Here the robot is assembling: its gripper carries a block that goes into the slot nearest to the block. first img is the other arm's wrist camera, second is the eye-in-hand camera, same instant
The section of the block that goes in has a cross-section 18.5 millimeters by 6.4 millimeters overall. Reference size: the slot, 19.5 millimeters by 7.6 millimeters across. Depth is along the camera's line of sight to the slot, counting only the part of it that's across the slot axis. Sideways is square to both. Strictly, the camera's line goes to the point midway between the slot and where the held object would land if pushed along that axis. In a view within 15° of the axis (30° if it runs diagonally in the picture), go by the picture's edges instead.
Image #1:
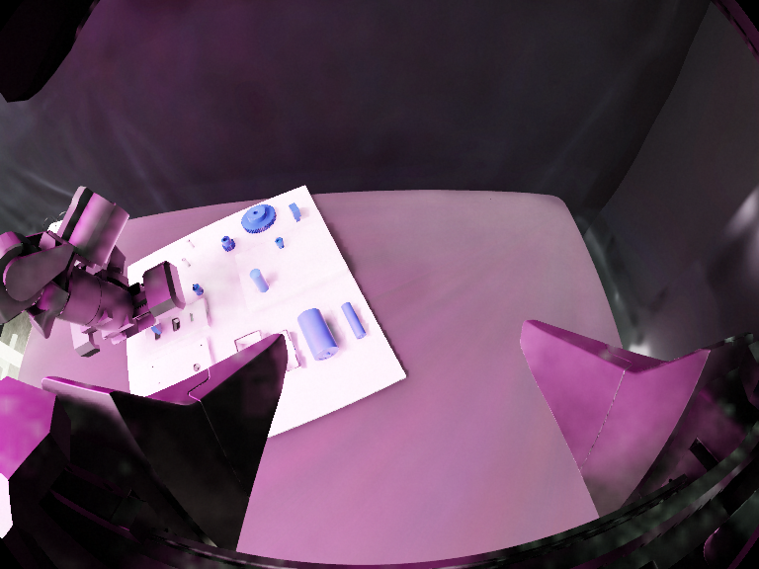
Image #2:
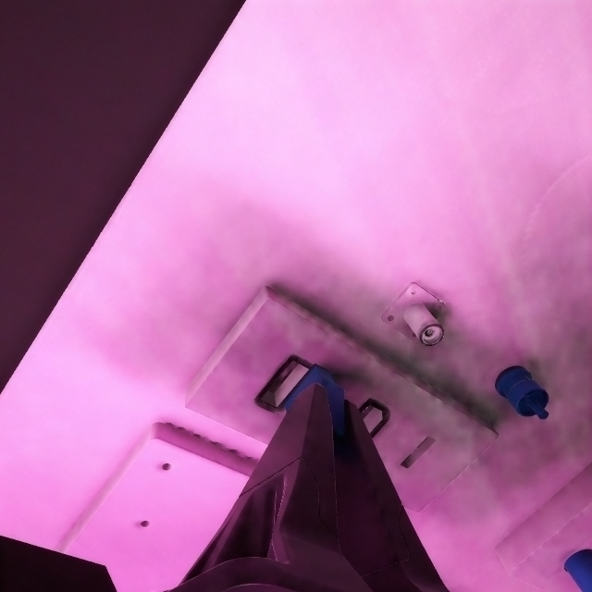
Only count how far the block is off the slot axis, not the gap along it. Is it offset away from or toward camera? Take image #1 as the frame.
Toward
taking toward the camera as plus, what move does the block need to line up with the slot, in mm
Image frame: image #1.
-1.2 mm
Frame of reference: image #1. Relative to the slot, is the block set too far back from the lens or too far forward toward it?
Too far forward toward the lens, 1.2 mm.
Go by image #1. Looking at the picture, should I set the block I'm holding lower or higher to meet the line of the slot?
lower
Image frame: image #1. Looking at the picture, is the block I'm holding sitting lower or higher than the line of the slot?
higher
